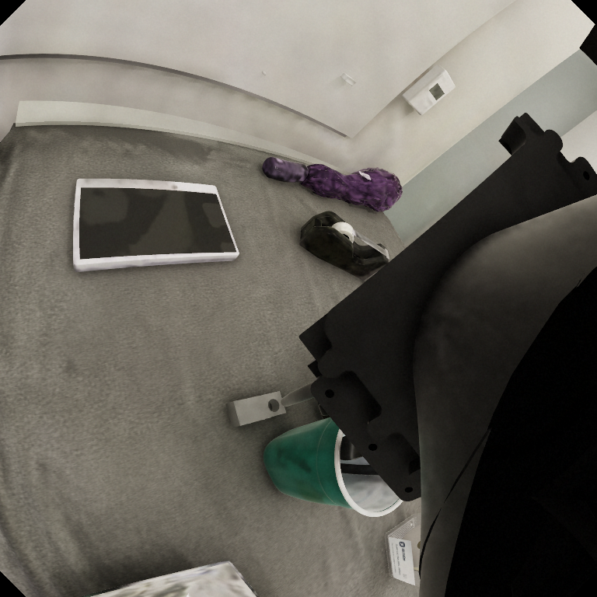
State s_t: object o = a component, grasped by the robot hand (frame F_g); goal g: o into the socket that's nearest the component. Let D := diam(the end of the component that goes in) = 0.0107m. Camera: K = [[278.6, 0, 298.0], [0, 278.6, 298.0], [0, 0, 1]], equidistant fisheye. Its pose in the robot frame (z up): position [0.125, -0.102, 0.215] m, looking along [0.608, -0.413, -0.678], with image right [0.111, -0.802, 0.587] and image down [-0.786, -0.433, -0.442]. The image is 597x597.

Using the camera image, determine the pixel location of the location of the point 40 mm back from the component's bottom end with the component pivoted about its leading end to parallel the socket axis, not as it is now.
(310, 394)

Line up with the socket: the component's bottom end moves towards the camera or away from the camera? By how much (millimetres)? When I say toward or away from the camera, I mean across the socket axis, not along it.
towards, 3.3 mm

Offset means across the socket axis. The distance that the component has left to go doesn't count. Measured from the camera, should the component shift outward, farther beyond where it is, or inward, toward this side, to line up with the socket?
Inward

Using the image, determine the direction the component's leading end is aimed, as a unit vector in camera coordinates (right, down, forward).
[-0.46, 0.50, 0.73]

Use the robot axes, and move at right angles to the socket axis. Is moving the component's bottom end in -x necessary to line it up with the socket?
yes

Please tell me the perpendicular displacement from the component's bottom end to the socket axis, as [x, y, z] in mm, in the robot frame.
[-1.7, 2.8, 0.0]

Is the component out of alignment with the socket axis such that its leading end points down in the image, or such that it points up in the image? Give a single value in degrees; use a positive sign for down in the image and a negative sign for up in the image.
4

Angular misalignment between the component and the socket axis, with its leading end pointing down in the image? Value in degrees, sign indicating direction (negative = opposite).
4

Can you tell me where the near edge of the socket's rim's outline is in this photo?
(268, 406)

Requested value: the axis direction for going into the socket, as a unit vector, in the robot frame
[0.00, 0.00, -1.00]

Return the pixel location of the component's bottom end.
(284, 402)

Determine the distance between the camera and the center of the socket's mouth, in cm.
28.5 cm

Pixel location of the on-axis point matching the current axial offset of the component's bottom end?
(281, 403)

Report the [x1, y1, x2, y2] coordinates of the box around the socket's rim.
[268, 398, 279, 411]

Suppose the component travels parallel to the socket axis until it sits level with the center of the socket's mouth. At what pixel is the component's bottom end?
(276, 404)

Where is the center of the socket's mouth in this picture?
(273, 405)

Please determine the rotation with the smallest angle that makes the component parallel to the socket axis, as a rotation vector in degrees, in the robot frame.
[8, 0, 0]

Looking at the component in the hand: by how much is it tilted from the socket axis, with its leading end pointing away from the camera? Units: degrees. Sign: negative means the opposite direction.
7

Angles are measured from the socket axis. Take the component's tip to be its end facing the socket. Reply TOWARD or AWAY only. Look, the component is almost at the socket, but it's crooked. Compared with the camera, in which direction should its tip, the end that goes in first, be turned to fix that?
TOWARD
